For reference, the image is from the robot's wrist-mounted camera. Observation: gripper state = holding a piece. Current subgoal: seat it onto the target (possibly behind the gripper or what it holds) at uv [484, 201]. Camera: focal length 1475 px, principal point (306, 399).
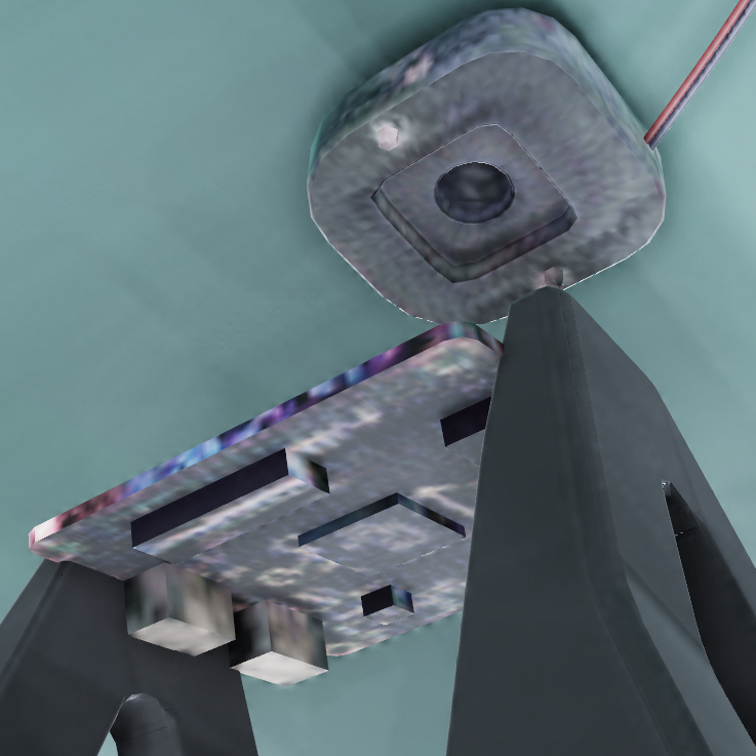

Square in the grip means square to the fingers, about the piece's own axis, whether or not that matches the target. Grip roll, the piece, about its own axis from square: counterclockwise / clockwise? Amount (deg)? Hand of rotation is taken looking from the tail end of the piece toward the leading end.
counterclockwise, 1°

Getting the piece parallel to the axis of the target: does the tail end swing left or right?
left

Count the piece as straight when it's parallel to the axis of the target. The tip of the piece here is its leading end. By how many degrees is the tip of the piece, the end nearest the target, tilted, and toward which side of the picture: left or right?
11° to the left

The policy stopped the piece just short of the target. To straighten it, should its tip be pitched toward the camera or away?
Its tip should be pitched away from the camera.

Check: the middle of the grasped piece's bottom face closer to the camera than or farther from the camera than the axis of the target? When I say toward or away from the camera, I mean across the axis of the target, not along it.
farther

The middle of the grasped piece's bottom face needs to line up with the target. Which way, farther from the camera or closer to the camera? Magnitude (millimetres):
closer, 10 mm

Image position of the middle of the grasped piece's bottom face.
(383, 506)

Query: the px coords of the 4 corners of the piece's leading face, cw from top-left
(19, 525), (458, 304), (718, 487), (333, 638)

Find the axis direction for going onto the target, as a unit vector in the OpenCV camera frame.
[0.08, -0.72, 0.69]

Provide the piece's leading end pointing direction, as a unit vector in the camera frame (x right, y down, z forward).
[-0.12, -0.86, 0.50]

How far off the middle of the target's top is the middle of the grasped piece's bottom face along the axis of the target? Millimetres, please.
23 mm

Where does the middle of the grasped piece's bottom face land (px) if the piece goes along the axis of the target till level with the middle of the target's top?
(394, 295)

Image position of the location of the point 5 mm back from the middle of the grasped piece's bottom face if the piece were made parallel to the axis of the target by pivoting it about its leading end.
(380, 559)

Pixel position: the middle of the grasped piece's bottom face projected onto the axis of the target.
(485, 413)
